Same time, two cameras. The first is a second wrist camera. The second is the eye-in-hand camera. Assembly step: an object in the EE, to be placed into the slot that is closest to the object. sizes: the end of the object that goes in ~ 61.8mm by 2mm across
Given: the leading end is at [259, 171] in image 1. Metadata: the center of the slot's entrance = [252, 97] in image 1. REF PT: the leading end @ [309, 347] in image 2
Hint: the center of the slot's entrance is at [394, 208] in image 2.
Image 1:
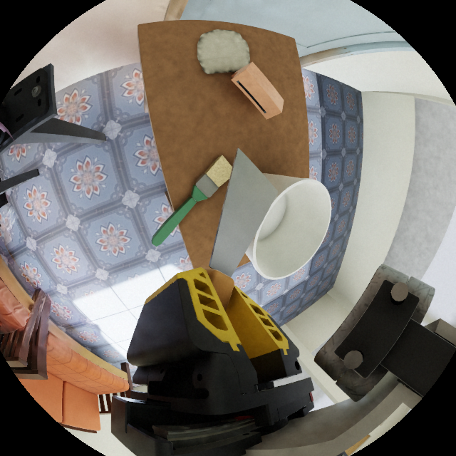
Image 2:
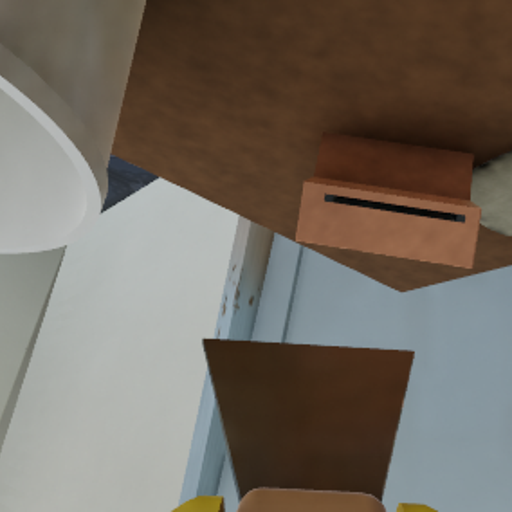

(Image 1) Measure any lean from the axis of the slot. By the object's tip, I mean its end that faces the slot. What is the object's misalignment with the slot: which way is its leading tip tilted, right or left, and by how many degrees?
Right, 5 degrees
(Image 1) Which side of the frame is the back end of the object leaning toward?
Left
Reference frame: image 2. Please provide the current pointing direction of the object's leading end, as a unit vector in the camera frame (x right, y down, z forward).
[-0.04, -0.04, 1.00]
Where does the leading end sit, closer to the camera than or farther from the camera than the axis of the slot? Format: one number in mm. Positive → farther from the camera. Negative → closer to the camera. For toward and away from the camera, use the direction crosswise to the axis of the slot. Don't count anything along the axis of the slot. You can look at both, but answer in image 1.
-11.0
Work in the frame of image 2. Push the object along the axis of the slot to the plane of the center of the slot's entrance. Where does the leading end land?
[341, 261]
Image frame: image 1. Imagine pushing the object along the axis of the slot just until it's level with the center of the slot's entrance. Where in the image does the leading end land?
[276, 99]
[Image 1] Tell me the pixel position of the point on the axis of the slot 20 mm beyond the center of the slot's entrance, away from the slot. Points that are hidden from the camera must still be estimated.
[249, 102]
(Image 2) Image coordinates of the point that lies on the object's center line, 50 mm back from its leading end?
[308, 411]
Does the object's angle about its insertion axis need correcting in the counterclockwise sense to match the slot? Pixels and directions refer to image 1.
No.
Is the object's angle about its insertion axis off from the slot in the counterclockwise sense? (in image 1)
Yes.
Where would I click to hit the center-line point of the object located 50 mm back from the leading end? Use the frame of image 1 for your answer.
[243, 213]
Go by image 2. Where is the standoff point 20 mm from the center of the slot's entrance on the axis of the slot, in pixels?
[395, 211]
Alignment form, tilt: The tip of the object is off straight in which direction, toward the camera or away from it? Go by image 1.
The tip is off straight by 3° away from the camera.
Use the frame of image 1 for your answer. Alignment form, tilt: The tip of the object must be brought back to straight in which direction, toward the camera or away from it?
The tip must be brought back 3° toward the camera.
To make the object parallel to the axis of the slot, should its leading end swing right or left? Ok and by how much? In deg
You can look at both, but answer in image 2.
right, 6°
